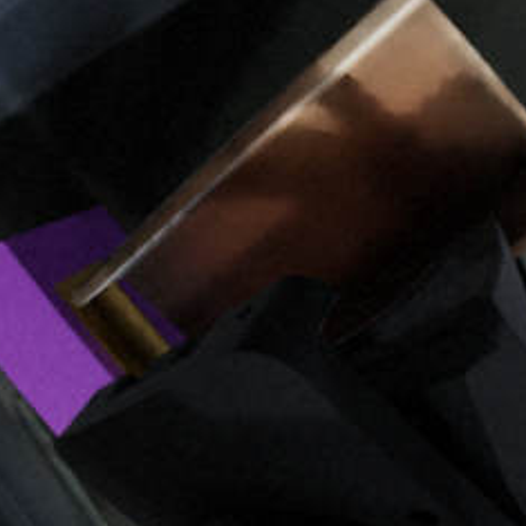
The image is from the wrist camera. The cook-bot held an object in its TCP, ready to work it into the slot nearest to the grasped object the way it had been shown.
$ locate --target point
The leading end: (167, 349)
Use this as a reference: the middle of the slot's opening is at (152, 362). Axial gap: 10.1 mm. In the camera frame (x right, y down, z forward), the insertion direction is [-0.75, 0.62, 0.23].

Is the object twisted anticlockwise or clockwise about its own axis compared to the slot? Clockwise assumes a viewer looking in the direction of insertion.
anticlockwise
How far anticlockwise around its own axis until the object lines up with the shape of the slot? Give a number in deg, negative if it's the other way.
-8
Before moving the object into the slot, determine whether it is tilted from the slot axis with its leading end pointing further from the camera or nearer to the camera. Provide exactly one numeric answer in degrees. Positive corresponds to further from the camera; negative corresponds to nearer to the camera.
12
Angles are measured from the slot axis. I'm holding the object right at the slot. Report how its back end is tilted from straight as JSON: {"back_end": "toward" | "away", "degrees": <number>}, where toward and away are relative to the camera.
{"back_end": "toward", "degrees": 12}
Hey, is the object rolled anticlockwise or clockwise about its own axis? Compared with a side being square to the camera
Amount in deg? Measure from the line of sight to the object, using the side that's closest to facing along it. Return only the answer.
anticlockwise, 13°
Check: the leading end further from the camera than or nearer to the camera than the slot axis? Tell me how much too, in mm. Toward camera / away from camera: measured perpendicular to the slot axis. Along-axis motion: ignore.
nearer, 5.2 mm
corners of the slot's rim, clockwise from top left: (65, 295), (105, 271), (228, 417), (207, 461)
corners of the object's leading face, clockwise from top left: (111, 253), (252, 389), (229, 449), (68, 299)
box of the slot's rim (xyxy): [65, 271, 228, 461]
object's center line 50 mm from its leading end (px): (278, 261)
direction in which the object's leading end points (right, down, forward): [-0.68, 0.59, 0.43]
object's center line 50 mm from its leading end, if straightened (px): (288, 254)
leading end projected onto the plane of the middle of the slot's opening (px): (145, 366)
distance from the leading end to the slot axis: 5.2 mm
